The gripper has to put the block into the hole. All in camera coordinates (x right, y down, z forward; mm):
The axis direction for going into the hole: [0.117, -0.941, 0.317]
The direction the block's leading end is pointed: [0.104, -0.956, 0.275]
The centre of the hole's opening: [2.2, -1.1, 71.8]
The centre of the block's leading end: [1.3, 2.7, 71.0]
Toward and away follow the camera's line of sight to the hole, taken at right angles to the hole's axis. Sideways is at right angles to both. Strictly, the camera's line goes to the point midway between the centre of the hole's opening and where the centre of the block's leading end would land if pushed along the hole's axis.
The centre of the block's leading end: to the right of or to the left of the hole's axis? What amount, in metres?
left, 0.0004 m

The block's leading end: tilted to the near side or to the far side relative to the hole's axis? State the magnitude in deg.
near side, 2.6 deg

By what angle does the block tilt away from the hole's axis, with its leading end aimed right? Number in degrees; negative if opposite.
-0.8

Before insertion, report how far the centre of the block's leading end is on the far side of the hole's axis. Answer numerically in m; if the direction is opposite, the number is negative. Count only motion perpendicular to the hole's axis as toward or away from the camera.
0.0005
